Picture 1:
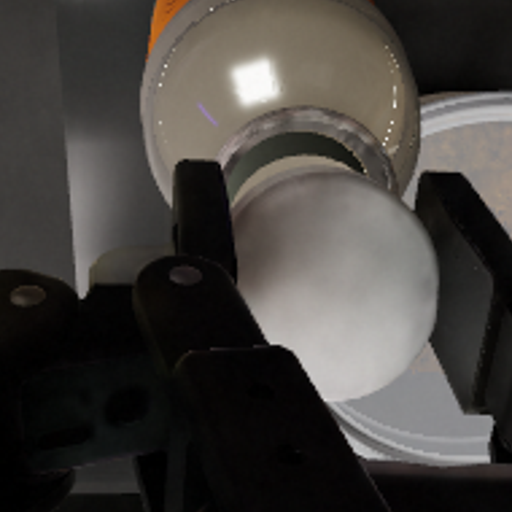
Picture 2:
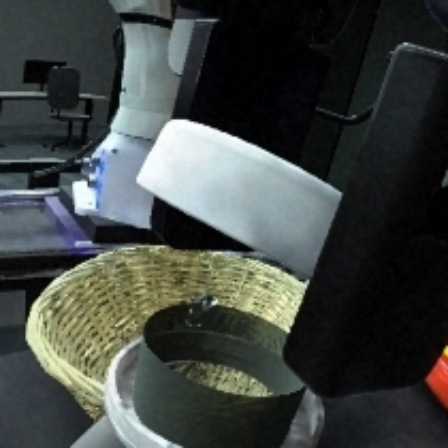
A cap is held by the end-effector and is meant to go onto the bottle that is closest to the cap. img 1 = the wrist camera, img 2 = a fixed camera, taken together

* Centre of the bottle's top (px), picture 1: [304, 208]
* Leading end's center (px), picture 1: [318, 276]
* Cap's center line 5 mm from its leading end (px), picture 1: [322, 283]
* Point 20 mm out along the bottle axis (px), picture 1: [316, 259]
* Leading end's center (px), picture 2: [259, 237]
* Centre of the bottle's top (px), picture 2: [221, 385]
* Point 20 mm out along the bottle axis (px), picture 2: [256, 267]
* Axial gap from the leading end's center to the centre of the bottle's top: 24.3 mm
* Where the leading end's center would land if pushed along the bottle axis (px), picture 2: [217, 385]
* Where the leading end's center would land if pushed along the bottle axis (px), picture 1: [303, 212]
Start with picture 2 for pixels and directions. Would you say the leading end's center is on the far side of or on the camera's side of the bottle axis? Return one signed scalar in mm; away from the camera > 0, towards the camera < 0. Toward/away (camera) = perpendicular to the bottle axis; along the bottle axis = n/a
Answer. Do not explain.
-0.4
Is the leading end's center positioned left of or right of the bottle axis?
Left
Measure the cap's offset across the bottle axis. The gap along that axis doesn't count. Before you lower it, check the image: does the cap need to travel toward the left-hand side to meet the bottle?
No
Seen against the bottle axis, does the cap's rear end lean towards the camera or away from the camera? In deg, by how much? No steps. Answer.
Away, 10.4°
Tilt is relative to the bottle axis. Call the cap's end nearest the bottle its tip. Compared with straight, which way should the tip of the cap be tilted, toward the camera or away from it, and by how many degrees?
Away from the camera, 10.4°
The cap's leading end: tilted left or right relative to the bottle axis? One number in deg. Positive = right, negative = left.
-12.3
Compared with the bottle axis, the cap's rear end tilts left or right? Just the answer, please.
Right
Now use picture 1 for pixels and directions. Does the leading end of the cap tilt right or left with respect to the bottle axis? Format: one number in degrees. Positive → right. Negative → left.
-4.8
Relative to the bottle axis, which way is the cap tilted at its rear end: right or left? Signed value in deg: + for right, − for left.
4.8
